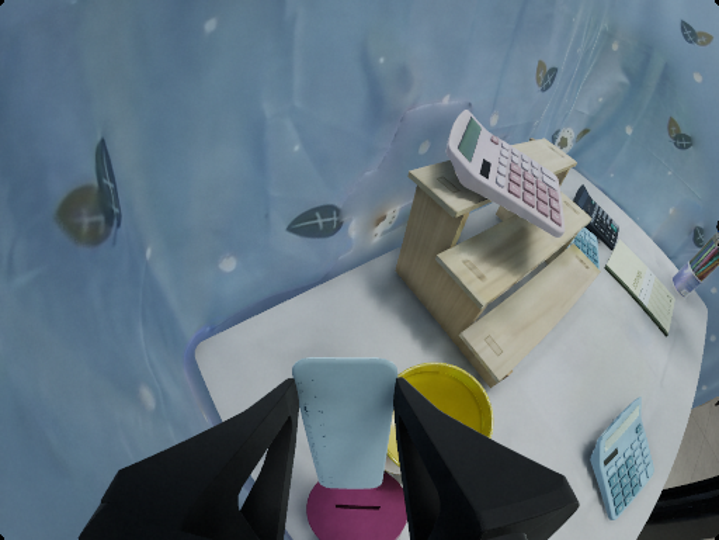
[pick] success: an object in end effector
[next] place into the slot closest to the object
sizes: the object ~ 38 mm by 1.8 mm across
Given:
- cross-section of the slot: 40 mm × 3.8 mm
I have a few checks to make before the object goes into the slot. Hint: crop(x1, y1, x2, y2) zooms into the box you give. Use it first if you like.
crop(210, 270, 480, 540)
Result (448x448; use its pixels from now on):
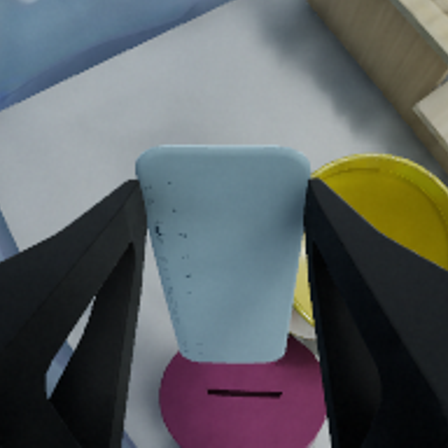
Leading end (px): (232, 362)
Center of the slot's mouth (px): (244, 393)
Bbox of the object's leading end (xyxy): [191, 359, 273, 364]
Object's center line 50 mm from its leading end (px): (229, 306)

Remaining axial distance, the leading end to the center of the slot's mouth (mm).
Hard to tell at this size: roughly 72 to 103 mm. A closer look would settle it.
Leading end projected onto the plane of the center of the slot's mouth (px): (239, 416)
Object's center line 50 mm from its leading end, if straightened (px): (226, 306)

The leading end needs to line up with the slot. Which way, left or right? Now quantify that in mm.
Right, 3.4 mm

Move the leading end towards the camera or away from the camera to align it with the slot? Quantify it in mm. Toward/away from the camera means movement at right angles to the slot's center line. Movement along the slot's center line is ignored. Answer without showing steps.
Away, 13.4 mm

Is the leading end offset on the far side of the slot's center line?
No

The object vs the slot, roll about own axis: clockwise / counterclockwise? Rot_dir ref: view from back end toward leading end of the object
Counterclockwise

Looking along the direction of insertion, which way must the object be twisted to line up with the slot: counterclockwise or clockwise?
clockwise

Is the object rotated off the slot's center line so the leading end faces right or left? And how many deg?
Left, 1°

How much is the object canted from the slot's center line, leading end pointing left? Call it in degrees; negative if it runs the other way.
+1
